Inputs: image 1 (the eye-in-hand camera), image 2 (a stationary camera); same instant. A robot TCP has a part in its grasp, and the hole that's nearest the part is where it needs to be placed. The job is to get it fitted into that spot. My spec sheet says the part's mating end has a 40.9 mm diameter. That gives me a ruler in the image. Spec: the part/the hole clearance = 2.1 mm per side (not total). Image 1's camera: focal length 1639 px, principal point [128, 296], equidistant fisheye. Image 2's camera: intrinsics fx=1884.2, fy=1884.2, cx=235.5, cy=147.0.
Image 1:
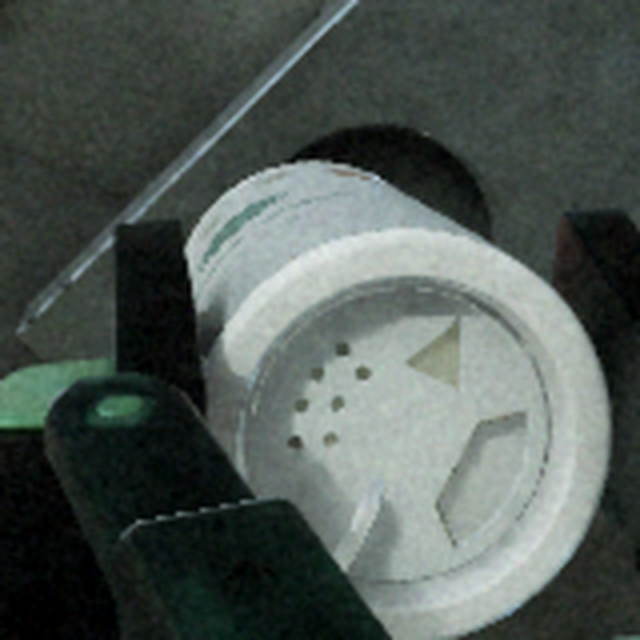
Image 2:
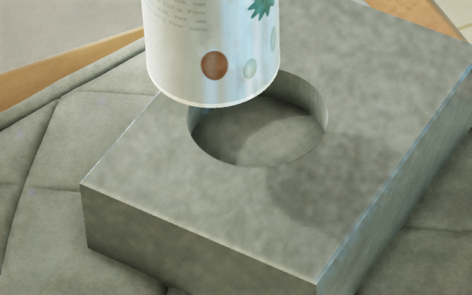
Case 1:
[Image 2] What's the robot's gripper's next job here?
Move the part 13.0 mm to the right and 5.1 mm away from the viewer. Then slide it straight in.
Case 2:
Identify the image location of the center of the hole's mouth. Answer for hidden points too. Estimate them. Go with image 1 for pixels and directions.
[378, 260]
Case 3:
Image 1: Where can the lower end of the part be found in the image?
[313, 299]
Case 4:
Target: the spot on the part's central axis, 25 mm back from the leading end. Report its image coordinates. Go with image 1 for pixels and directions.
[331, 331]
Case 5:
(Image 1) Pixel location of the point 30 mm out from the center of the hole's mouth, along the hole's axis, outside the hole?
[406, 286]
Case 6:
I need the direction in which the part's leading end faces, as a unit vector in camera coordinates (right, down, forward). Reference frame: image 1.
[0.01, -0.17, 0.99]
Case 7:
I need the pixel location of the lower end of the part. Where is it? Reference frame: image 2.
[213, 61]
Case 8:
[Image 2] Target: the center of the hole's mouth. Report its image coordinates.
[257, 116]
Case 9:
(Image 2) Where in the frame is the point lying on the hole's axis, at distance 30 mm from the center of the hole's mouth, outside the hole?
[255, 47]
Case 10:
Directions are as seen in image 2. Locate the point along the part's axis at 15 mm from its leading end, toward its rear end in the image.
[211, 25]
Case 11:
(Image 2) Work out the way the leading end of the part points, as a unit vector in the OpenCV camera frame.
[0.02, 0.68, 0.73]
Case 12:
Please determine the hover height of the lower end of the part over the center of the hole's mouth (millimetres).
29.7 mm
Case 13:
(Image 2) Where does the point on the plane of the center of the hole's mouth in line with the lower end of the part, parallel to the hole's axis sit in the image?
[216, 129]
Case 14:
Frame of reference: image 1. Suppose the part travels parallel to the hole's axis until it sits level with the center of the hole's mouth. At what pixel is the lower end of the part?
[295, 272]
